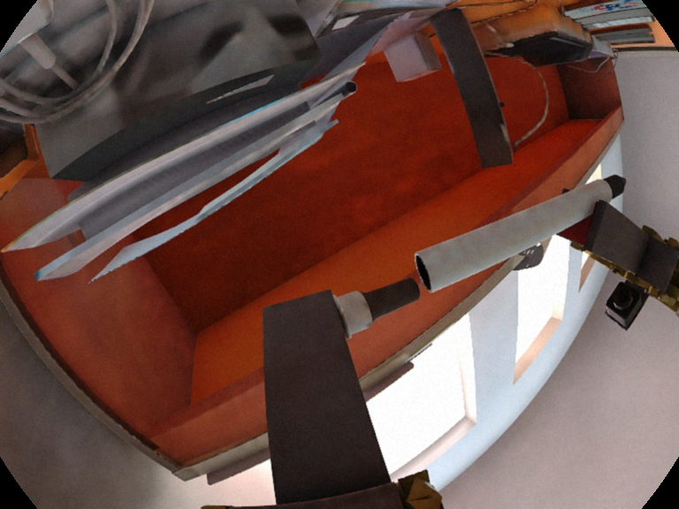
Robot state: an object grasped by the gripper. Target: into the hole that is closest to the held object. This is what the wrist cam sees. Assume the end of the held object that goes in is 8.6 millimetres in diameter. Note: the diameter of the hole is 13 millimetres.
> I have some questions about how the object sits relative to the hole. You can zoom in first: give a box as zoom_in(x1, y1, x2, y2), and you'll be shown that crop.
zoom_in(300, 200, 450, 350)
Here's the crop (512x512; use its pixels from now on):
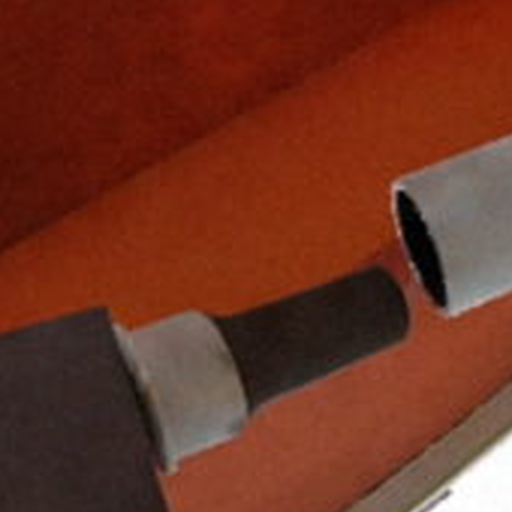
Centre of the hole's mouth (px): [420, 248]
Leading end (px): [391, 301]
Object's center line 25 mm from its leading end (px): [160, 393]
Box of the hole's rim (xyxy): [394, 188, 447, 308]
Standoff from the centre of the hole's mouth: 4.8 mm
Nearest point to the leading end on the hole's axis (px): [377, 266]
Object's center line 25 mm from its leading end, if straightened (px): [158, 390]
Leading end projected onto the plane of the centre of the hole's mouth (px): [434, 284]
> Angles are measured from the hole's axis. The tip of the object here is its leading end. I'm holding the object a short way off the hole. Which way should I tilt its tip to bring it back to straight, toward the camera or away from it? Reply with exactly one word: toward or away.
toward
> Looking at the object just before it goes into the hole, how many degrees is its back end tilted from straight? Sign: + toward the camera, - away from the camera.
+14°
